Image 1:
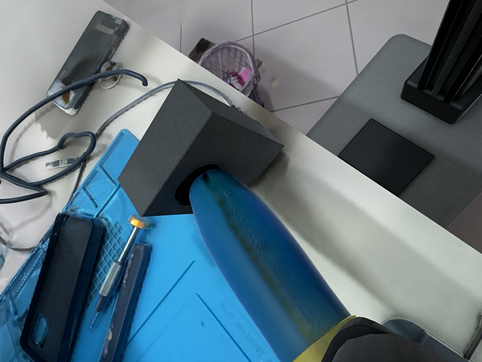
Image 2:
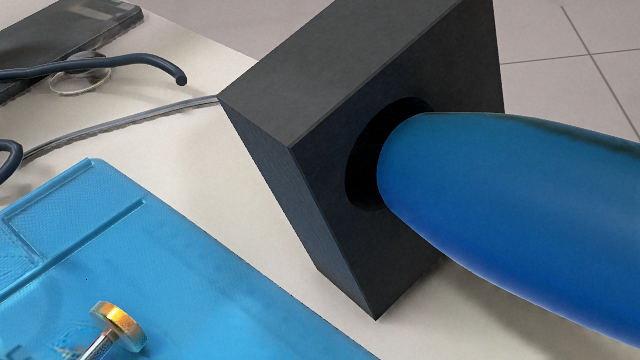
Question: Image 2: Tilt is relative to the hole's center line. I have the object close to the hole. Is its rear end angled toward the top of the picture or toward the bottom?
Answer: Top

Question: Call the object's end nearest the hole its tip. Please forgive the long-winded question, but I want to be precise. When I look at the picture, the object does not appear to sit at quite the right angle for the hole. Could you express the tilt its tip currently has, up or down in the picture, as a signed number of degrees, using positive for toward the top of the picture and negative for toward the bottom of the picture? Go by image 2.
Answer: -8°

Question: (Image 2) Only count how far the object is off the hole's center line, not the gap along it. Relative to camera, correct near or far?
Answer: Near

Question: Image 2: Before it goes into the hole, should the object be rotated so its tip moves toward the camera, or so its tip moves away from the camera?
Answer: It should be rotated so its tip moves toward the camera.

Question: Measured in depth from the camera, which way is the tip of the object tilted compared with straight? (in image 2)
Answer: Away from the camera

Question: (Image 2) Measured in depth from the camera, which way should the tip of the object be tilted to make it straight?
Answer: Toward the camera
